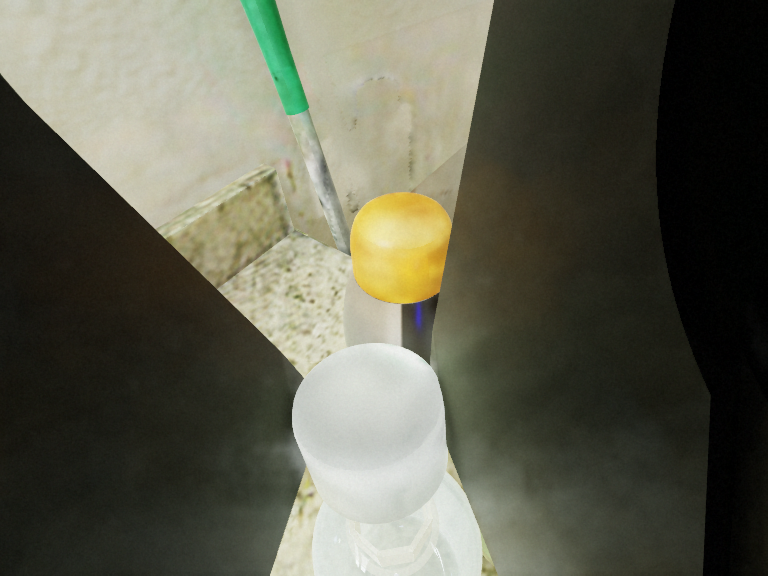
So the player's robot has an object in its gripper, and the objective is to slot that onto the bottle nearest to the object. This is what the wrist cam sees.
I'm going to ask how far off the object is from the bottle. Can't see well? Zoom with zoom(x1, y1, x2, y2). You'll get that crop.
zoom(220, 316, 480, 576)
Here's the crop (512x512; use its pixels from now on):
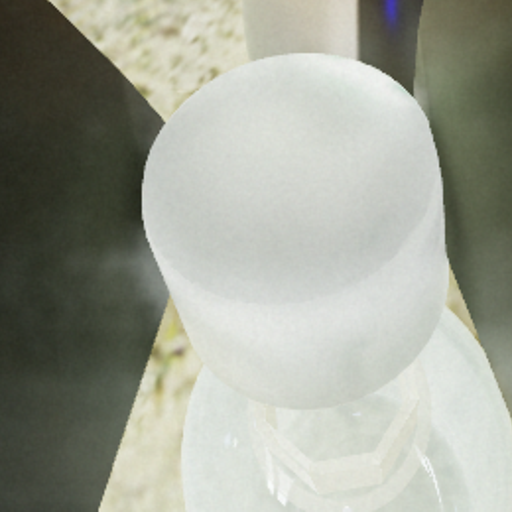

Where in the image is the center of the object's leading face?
[313, 266]

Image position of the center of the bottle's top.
[332, 375]

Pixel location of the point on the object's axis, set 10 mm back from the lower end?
[300, 212]

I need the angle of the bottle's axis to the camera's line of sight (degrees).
13

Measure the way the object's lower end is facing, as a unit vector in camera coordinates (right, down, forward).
[0.12, 0.78, 0.61]

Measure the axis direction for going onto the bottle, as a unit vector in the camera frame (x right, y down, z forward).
[0.07, 0.66, 0.75]

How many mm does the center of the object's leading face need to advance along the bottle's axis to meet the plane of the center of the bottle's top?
Hard to tell when looking along the axis: roughly 31 to 44 mm. A side view would settle it.

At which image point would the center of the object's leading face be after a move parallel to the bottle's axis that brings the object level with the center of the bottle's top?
[330, 352]

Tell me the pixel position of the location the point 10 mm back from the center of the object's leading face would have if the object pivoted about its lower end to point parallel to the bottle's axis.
[305, 229]

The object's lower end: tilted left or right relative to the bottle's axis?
right

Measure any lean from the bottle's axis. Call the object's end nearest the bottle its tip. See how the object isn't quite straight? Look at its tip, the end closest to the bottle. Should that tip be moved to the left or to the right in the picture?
Left

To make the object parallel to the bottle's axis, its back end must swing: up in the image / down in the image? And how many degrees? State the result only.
10° down

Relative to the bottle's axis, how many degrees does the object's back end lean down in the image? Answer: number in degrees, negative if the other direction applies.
-10

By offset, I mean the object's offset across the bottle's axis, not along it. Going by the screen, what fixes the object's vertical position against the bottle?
Bring it lower
